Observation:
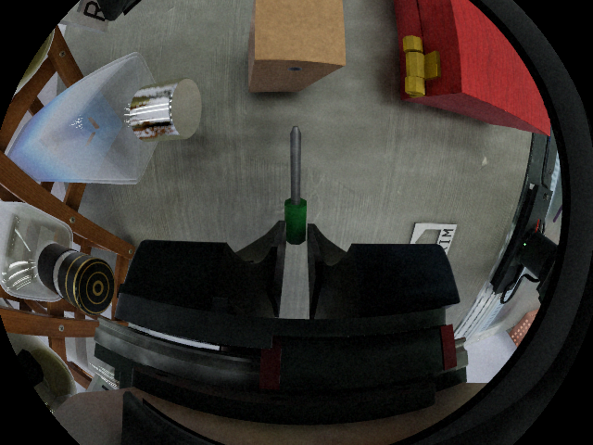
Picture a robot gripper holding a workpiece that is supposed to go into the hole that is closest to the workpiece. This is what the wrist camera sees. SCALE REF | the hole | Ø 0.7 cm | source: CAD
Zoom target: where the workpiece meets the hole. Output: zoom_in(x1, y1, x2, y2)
zoom_in(230, 10, 380, 160)
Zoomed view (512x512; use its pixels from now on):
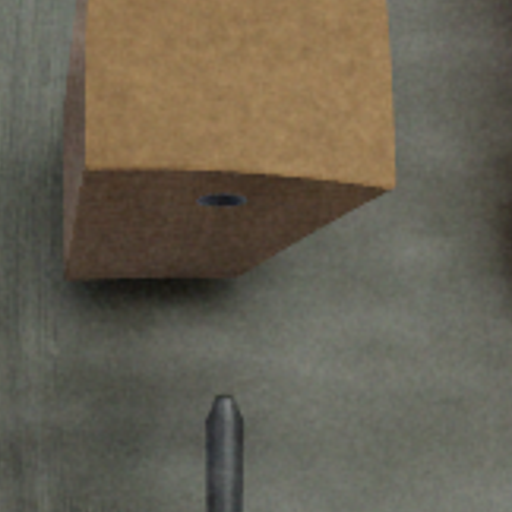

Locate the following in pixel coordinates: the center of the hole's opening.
(222, 200)

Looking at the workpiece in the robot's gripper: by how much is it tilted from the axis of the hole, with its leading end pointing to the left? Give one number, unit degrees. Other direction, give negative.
-1

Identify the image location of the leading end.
(224, 395)

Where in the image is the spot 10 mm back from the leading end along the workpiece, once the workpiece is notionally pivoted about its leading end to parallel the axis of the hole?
(225, 457)

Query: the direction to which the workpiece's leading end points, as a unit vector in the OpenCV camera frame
[0.00, -0.80, -0.60]

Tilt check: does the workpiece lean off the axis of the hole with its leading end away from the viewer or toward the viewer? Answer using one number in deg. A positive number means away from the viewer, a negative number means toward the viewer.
-12

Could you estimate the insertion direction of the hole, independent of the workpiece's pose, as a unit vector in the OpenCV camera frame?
[-0.01, -0.90, -0.43]

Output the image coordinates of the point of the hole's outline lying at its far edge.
(222, 206)

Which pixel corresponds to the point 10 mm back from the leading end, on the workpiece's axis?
(224, 455)

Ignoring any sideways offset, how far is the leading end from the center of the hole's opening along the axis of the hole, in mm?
32.2 mm

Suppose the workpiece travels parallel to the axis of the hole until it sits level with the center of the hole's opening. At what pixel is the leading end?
(221, 201)
